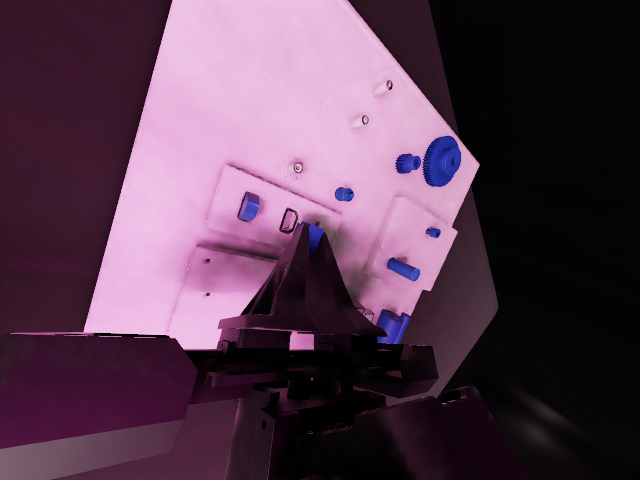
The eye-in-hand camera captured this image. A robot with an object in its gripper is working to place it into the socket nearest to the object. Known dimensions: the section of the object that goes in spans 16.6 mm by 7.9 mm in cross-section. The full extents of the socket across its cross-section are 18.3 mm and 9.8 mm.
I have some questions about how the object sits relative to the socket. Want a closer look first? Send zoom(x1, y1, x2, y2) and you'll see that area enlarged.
zoom(250, 170, 350, 270)
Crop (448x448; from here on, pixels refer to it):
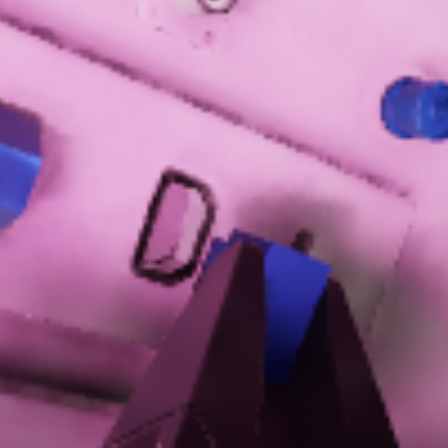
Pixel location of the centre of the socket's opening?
(176, 231)
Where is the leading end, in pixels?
(215, 284)
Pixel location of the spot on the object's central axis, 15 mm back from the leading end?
(248, 300)
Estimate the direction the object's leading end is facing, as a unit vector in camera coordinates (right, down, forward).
[-0.48, -0.22, 0.85]
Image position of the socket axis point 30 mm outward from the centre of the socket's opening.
(232, 263)
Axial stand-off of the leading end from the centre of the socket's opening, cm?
1.94 cm
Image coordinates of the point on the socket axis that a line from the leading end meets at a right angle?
(210, 250)
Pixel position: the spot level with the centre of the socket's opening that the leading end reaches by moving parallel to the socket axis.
(181, 261)
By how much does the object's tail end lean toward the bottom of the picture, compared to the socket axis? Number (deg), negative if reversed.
-2.7
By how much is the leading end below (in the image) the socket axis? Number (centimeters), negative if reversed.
0.65
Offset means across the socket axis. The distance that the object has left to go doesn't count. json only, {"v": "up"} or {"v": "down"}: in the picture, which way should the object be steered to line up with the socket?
{"v": "up"}
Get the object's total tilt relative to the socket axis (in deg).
3.2
